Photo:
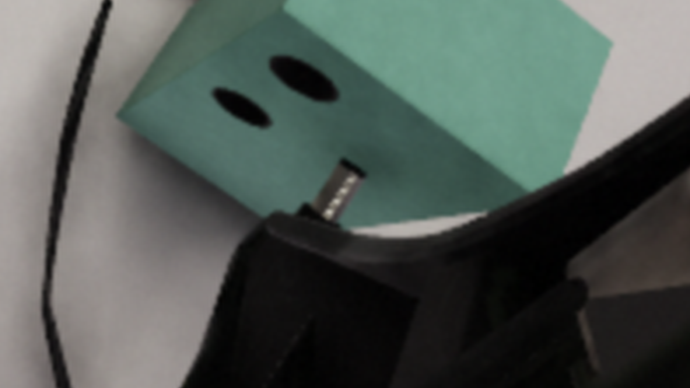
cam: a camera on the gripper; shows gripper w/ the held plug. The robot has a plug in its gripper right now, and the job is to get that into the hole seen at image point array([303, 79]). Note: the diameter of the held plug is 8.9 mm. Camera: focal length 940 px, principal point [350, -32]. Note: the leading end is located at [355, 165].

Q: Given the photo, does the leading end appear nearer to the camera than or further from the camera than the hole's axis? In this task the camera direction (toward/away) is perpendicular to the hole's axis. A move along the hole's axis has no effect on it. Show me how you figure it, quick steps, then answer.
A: Leading end at [355, 165], hole at [303, 79]
Gap along the axis ≈ 3.1 mm
Pushed straight in, it lands at [362, 150]
Its miss has a component of 33.9 px further from the camera
Scale that way ≈ 2.16 px/mm
Offset = 33.9 / 2.16 = 15.7 mm
Answer: Further
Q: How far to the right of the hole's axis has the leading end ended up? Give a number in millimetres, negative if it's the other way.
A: 14.8
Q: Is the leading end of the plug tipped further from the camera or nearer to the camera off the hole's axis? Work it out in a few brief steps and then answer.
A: If it were straight, the plug would be seen about 70° from end-on
It's seen about 93° from end-on
Its tail end leans 93 - 70 = 23° further from the camera, so its leading end points nearer to the camera
Answer: Nearer
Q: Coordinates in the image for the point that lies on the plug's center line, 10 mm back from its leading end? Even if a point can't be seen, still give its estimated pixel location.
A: [323, 214]
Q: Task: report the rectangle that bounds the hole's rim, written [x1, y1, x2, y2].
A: [273, 58, 334, 99]
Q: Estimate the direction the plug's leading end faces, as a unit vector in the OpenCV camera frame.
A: [0.55, -0.82, 0.12]
